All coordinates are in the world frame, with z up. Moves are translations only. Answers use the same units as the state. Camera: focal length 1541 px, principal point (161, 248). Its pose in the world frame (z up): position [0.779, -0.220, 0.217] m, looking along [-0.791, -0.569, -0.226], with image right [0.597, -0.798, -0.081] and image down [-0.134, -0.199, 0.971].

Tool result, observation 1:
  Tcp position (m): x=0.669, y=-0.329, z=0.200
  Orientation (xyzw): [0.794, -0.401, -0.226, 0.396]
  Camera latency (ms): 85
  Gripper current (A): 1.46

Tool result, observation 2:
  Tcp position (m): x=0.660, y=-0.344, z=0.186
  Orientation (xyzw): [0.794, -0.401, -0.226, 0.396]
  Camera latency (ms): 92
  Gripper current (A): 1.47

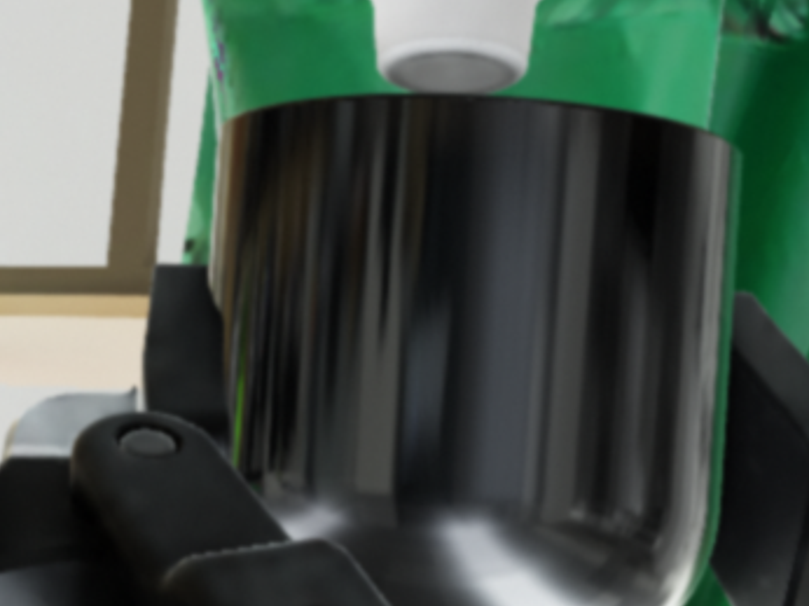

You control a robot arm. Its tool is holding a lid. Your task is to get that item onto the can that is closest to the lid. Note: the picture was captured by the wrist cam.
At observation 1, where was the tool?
x=0.669, y=-0.329, z=0.200

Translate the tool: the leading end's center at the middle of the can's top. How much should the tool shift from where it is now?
x=0.000, y=0.003, z=-0.008

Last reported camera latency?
92 ms

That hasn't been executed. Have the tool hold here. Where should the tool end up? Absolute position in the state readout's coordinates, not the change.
x=0.660, y=-0.344, z=0.186
